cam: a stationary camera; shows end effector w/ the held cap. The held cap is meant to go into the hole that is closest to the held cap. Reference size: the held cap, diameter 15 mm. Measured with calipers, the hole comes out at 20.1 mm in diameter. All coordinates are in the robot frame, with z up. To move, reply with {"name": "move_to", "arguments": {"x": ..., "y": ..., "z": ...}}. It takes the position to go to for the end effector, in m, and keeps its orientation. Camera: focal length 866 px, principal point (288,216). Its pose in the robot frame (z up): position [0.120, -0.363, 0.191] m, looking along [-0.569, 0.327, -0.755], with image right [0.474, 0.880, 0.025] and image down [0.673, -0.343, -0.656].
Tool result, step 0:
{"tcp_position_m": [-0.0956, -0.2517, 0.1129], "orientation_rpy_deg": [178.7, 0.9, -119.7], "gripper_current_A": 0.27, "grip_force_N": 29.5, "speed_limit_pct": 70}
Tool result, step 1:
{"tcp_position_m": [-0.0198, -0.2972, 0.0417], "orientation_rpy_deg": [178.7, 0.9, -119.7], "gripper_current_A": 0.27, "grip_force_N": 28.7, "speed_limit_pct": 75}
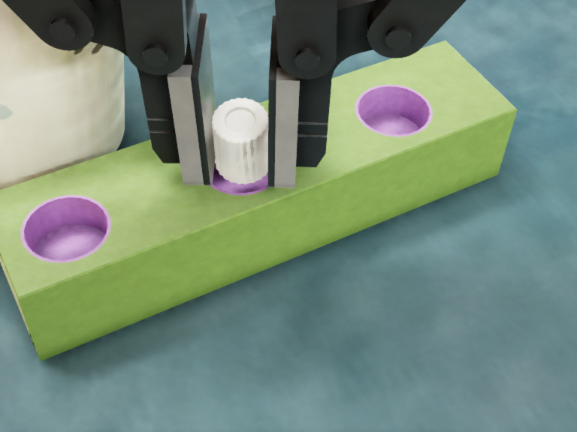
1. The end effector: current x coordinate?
-0.0198 m
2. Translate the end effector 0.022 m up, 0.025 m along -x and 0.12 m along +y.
{"name": "move_to", "arguments": {"x": -0.0448, "y": -0.1772, "z": 0.0637}}
